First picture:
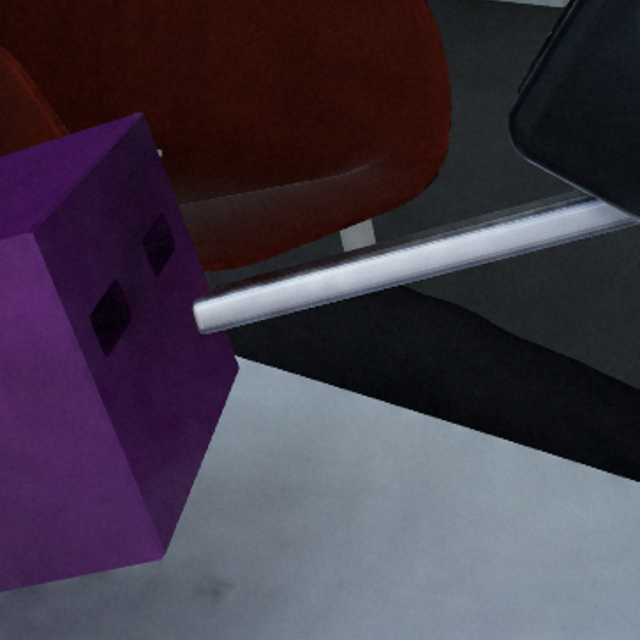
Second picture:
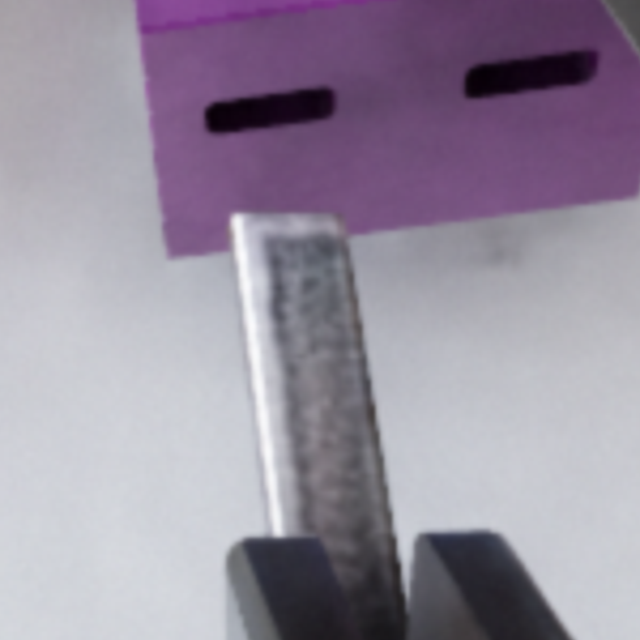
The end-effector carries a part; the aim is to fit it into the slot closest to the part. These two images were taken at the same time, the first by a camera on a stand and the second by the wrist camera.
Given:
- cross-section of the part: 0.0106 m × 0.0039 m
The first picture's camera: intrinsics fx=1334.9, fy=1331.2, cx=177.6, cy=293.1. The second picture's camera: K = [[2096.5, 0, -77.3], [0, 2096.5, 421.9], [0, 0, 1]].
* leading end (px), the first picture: [205, 310]
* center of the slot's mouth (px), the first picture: [111, 317]
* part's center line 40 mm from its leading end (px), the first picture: [573, 215]
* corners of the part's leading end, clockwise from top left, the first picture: [187, 302], [213, 285], [223, 318], [197, 337]
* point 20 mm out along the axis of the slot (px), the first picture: [279, 271]
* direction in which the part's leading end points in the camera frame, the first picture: [-0.91, 0.24, 0.33]
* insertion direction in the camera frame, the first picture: [-0.92, 0.25, 0.32]
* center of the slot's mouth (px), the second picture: [270, 111]
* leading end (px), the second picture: [284, 219]
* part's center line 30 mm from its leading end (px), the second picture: [327, 514]
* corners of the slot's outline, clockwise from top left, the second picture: [204, 103], [335, 85], [334, 118], [206, 136]
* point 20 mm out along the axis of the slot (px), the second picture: [298, 294]
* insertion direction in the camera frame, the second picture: [-0.05, -0.89, 0.46]
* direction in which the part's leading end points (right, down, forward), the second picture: [-0.04, -0.89, 0.45]
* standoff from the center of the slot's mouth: 11 mm
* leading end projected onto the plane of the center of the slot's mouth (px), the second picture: [269, 124]
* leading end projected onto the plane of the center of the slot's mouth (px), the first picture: [118, 334]
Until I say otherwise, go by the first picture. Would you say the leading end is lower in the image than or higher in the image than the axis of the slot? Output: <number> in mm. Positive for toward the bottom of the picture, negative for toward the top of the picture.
2
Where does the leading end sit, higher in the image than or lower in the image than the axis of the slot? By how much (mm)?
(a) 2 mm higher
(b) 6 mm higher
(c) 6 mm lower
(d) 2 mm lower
d
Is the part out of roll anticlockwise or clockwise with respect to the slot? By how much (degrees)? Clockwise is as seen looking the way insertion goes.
clockwise, 13 deg
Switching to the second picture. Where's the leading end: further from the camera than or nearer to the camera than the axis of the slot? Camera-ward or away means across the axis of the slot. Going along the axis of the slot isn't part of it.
further
